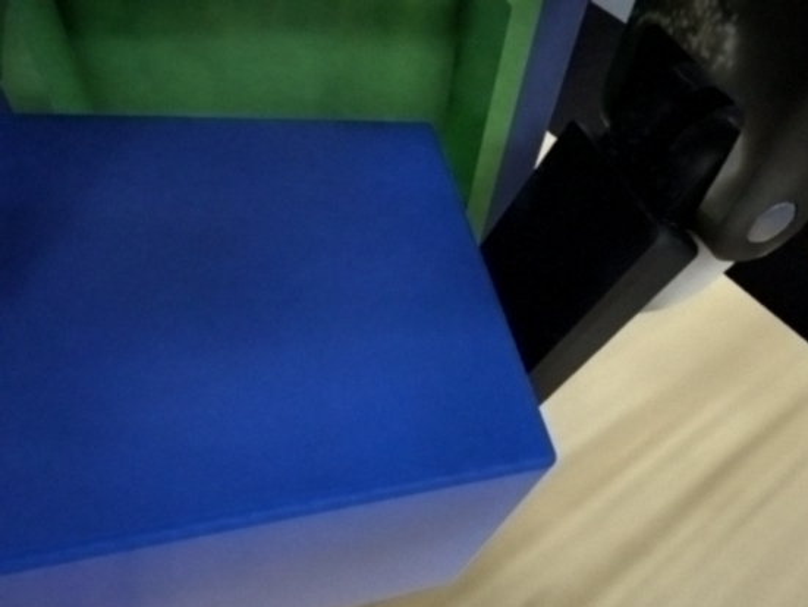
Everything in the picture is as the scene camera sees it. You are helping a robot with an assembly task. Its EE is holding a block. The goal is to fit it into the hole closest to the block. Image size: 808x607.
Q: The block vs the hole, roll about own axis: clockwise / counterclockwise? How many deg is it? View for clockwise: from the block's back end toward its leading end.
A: 1.0° clockwise
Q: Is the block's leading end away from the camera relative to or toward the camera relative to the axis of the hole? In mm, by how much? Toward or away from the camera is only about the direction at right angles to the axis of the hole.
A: 9.7 mm away
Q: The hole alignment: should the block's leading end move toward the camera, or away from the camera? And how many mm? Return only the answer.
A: 9.7 mm toward
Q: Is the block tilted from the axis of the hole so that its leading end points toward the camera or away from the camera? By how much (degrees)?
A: 3.7° toward
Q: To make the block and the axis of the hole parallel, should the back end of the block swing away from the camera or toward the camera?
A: toward
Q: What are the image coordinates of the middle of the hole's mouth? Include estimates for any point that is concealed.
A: (301, 187)
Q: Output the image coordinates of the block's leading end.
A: (253, 256)
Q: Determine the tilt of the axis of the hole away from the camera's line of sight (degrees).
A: 37.8
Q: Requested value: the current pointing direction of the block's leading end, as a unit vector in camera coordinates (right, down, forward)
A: [-0.27, -0.83, 0.49]
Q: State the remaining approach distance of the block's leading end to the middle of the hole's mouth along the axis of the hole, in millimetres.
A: 3.6 mm
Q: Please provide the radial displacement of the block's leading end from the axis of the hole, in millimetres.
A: 13.0
